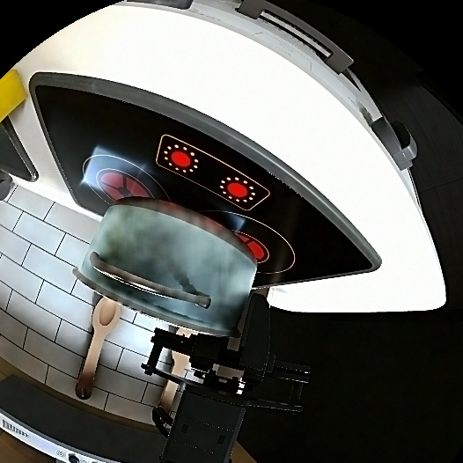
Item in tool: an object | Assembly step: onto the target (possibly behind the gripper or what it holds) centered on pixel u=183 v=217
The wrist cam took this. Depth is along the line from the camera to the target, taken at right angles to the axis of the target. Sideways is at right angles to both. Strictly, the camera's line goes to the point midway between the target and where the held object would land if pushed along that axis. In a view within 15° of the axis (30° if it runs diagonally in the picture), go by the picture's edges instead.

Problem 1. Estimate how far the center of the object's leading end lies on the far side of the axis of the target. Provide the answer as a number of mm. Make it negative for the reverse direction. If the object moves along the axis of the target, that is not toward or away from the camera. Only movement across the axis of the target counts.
-22.0

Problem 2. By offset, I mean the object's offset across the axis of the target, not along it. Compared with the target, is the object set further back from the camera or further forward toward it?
Further forward

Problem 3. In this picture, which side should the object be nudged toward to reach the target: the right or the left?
It should be nudged toward the left.

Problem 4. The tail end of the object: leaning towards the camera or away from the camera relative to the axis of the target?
Away

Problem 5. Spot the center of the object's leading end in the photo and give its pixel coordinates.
[185, 232]

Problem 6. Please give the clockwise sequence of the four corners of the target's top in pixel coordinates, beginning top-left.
[32, 84], [375, 268], [253, 287], [78, 205]

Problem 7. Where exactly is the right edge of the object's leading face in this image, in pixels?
[246, 259]

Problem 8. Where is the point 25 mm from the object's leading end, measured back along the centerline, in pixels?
[171, 264]

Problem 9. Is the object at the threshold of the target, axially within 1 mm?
No

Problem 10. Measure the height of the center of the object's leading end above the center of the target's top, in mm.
21.0

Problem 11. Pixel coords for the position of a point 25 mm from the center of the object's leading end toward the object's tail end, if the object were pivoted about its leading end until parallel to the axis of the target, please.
[171, 263]

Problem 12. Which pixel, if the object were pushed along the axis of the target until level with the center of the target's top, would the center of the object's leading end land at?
[196, 209]
